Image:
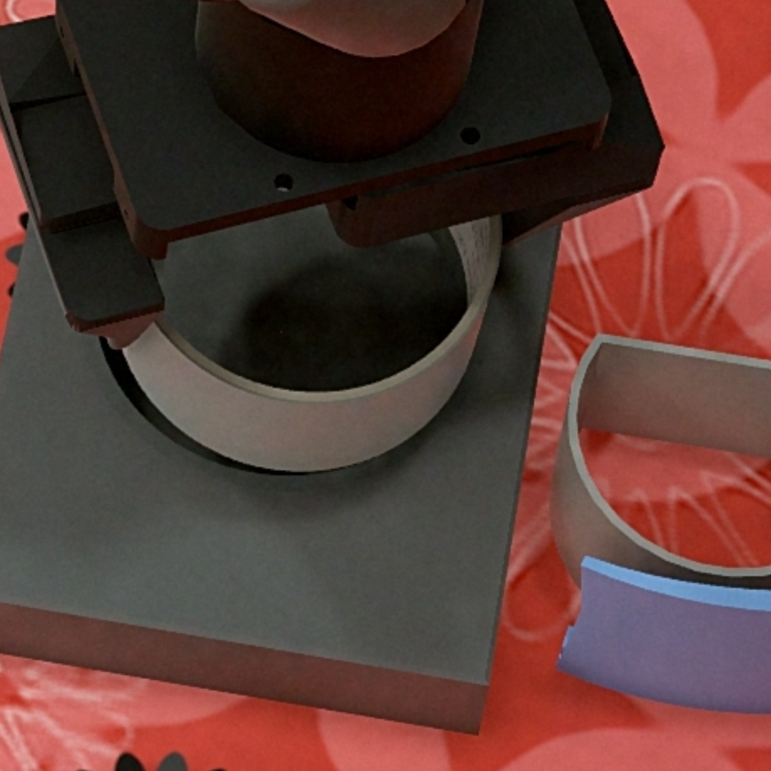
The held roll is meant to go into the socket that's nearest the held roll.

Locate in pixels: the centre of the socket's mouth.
(284, 303)
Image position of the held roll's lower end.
(296, 296)
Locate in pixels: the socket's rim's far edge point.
(301, 138)
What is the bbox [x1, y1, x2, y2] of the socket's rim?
[94, 137, 472, 475]
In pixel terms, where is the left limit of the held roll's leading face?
(113, 275)
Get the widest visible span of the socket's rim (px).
379 px
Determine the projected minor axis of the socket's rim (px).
335 px
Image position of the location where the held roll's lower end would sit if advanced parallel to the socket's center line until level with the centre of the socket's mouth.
(293, 328)
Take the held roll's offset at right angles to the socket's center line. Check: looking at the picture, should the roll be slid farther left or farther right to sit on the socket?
Farther left
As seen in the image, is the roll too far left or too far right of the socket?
Too far right
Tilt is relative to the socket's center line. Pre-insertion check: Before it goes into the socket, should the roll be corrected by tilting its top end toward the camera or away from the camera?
Its top end should be tilted 6.3° away from the camera.
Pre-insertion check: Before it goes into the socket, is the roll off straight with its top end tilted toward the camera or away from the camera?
Its top end is tilted 6.3° toward the camera.
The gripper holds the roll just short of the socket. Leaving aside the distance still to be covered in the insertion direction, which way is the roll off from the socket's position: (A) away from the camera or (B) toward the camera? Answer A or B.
B
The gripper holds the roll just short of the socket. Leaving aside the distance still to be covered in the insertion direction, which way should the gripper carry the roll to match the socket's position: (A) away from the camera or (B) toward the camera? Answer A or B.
A
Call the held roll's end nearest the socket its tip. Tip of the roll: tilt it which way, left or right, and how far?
2.0° to the right
